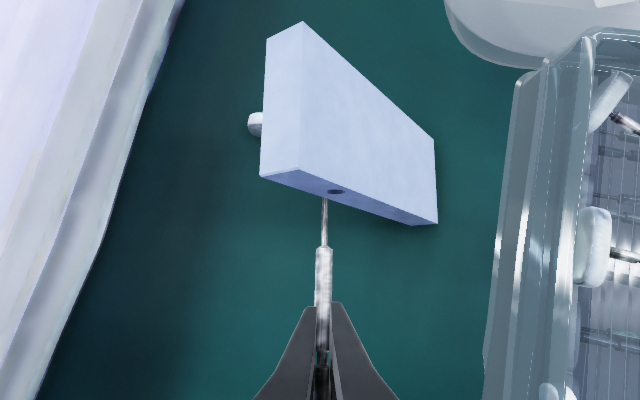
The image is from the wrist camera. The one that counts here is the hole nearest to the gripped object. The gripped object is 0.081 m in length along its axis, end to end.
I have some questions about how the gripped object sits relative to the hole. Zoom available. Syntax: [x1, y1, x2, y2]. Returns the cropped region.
[260, 170, 380, 290]
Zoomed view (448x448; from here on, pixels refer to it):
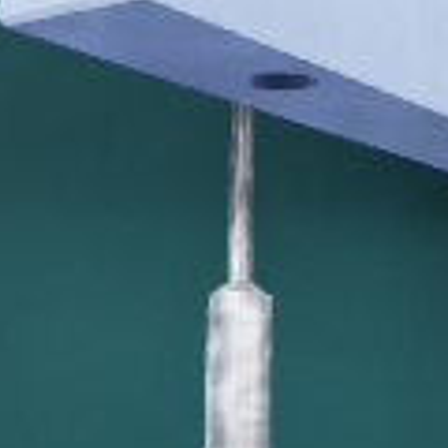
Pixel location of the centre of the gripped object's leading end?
[243, 102]
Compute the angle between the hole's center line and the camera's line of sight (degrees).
76
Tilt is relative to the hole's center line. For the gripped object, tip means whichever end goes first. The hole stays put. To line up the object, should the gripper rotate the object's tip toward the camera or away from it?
Rotate the tip 8° toward the camera.
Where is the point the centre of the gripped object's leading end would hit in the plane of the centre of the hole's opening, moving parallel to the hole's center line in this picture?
[243, 70]
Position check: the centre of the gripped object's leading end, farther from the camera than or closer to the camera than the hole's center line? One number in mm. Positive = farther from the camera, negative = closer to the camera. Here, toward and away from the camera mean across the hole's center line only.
-5
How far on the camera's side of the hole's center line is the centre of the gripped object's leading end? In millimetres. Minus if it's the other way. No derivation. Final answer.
5
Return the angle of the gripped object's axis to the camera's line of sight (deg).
69
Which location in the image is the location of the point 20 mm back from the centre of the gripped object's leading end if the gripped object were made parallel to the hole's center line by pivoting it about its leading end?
[240, 312]
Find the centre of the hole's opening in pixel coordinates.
[280, 81]
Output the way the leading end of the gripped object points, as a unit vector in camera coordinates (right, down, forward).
[0.02, -0.94, 0.34]
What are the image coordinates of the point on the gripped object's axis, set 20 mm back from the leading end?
[239, 307]
